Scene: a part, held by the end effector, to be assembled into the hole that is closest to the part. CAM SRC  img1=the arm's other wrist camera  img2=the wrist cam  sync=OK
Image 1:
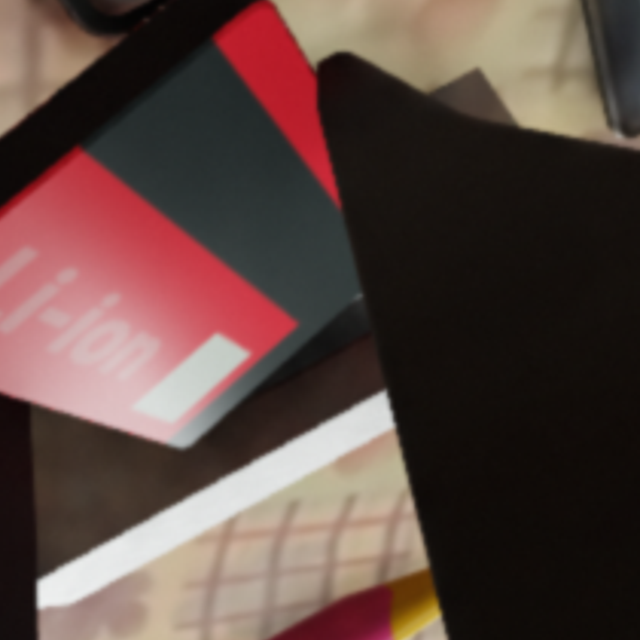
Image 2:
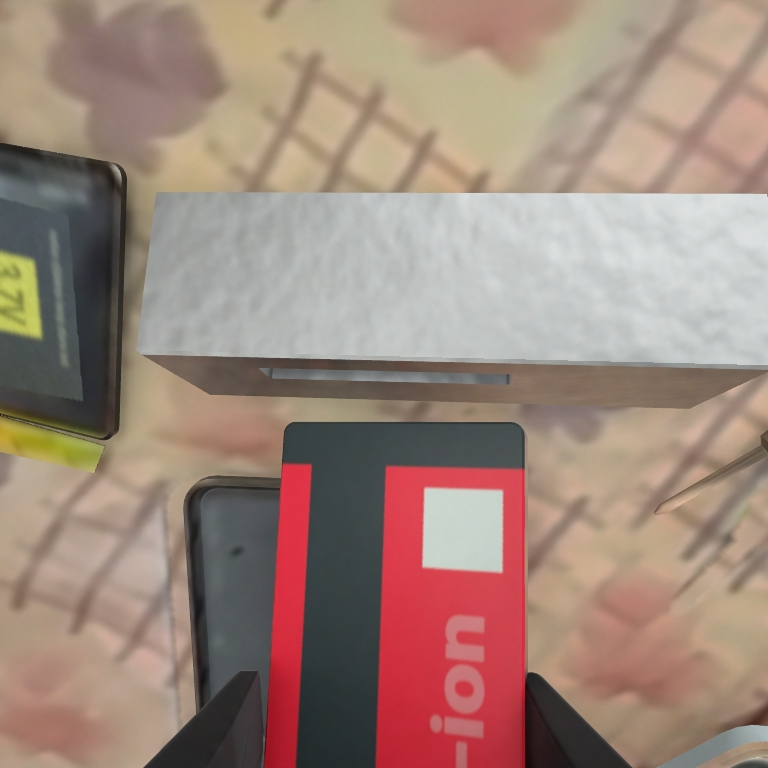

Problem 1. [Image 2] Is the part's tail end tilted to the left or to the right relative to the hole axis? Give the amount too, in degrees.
1° right
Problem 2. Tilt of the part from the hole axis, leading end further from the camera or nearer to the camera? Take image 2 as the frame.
Nearer
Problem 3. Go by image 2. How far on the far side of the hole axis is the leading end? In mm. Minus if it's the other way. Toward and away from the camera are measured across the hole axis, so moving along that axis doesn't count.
-1
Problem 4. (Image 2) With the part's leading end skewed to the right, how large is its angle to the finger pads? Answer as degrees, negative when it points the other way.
2
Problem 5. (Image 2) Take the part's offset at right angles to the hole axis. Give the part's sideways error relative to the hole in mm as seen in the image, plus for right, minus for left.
+3 mm
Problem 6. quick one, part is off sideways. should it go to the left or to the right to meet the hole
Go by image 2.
to the left
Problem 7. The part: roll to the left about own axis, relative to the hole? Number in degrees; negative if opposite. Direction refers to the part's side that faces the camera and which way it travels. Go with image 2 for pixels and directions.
12
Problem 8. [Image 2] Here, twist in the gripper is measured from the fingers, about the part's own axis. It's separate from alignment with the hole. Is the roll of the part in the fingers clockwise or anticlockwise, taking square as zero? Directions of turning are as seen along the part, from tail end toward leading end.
Anticlockwise
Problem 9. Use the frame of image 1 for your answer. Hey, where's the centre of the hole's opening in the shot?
(323, 320)
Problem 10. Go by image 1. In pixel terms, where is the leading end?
(291, 325)
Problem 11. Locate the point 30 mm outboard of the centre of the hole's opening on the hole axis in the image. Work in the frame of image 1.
(260, 269)
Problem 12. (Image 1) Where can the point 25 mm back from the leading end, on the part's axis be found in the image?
(225, 273)
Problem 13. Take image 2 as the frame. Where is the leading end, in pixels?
(402, 423)
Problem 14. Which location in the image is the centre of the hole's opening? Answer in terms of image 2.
(385, 376)
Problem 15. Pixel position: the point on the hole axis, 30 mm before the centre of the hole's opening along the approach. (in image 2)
(377, 565)
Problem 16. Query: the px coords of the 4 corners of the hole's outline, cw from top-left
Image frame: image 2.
(257, 367), (514, 374), (509, 384), (269, 378)
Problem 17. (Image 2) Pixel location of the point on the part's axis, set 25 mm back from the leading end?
(397, 585)
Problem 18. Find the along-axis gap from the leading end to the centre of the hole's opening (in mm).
8
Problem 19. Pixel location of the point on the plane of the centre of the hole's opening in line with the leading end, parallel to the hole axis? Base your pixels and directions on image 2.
(404, 376)
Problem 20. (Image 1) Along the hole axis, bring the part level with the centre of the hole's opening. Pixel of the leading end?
(306, 335)
